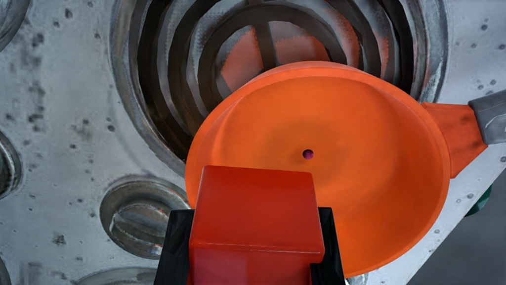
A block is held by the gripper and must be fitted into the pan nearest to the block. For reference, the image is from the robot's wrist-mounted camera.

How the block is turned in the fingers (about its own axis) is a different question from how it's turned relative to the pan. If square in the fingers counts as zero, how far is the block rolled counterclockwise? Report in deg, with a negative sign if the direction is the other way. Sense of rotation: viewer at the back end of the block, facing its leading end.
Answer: -7
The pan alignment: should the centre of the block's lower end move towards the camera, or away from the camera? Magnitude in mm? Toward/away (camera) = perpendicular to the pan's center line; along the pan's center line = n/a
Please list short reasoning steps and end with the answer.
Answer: Leading end at (254, 206), pan at (313, 191)
Gap along the axis ≈ 22.6 mm
Pushed straight in, it lands at (259, 164)
Its miss has a component of 25.1 px towards the camera
Scale that way ≈ 2.38 px/mm
Offset = 25.1 / 2.38 = 10.5 mm
=> 10.5 mm away
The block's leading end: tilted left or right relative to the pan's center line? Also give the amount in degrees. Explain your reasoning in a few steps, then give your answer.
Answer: Leading end at (254, 206)
20 mm back along its center line: (253, 260)
If it were straight, that would be at (247, 257)
The difference has a component of 5.2 px right
At about 3.94 px/mm, that's 5.2 / 3.94 = 1.3 mm
Its back end leans asin(1.3 / 20) = 4° that way, so its leading end points left
=> 4 deg left
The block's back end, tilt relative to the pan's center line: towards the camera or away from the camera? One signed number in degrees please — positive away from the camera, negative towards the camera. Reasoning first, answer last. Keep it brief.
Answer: If it were straight, the block would be seen about 39° from end-on
It's seen about 42° from end-on
Its back end leans 42 - 39 = 3° away from the camera, so its leading end points towards the camera
=> 3
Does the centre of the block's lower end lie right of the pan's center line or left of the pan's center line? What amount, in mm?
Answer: 18.9 mm left
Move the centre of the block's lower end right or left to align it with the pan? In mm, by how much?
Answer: 18.9 mm right
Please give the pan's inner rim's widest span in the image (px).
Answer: 248
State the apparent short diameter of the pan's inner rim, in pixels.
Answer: 199
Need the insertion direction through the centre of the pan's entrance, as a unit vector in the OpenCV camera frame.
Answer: [0.08, -0.50, 0.86]
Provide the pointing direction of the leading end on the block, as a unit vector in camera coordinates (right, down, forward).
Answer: [0.02, -0.55, 0.83]
